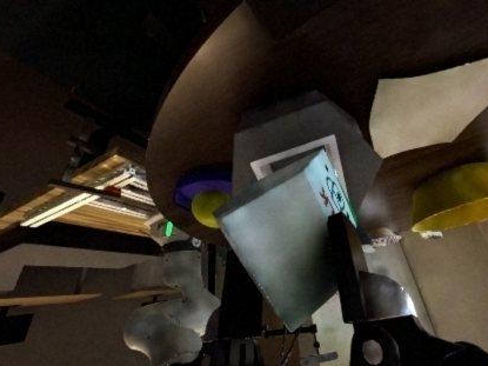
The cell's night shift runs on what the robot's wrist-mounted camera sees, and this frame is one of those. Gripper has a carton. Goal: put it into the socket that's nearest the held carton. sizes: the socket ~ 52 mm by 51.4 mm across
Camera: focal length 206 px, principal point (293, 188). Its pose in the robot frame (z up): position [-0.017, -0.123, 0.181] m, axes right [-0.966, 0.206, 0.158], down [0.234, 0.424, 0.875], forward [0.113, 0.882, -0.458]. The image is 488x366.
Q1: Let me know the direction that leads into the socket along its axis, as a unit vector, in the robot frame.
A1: [0.04, 0.48, -0.88]
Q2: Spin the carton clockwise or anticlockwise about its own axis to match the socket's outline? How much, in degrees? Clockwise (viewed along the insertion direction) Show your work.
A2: Across its leading end, its midline runs from (289, 164) to (323, 228)
Matched to the socket, that would run from (296, 161) to (316, 230)
So it's rolled about 12° anticlockwise
Final answer: Clockwise, 12 deg
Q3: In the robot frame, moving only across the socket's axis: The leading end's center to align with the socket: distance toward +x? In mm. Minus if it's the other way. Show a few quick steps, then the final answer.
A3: Move to the right ≈ -0.4 mm, along [-1.00, 0.07, 0.00]
Move further from the camera ≈ 0.8 mm, along [0.06, 0.88, 0.48]
x: -0.4 × -1.0 + 0.8 × 0.06 = 0.4 mm
Final answer: 0.4
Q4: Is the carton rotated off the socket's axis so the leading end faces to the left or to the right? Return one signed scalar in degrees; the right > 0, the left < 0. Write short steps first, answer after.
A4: Leading end at (306, 197)
50 mm back along its center line: (283, 238)
If it were straight, that would be at (320, 259)
The difference has a component of 31.2 px to the left
At about 2.11 px/mm, that's 31.2 / 2.11 = 14.8 mm
Its back end leans asin(14.8 / 50) = 17° that way, so its leading end points to the right
Final answer: 17
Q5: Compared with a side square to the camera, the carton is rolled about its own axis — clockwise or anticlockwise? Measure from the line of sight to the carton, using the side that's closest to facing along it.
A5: Clockwise
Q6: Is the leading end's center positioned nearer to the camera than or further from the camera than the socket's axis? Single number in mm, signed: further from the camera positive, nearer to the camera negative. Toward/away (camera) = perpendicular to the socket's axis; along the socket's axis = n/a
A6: -0.8
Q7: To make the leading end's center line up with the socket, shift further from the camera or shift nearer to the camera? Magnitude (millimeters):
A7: Further, 0.8 mm
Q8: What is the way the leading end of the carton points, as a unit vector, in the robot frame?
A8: [-0.24, 0.71, -0.66]
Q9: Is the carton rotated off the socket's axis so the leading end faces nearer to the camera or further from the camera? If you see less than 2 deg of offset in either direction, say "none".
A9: Further
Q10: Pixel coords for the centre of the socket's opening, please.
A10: (303, 185)
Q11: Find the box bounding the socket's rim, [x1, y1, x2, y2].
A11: [258, 143, 342, 218]
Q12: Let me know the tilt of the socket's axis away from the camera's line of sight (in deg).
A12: 34 deg
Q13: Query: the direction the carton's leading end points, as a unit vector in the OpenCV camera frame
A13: [0.28, -0.34, 0.90]
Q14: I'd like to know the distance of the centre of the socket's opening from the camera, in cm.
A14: 15.6 cm
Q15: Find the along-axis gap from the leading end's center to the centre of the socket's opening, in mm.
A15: 17.4 mm
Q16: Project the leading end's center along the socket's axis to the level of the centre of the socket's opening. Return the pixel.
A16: (303, 184)
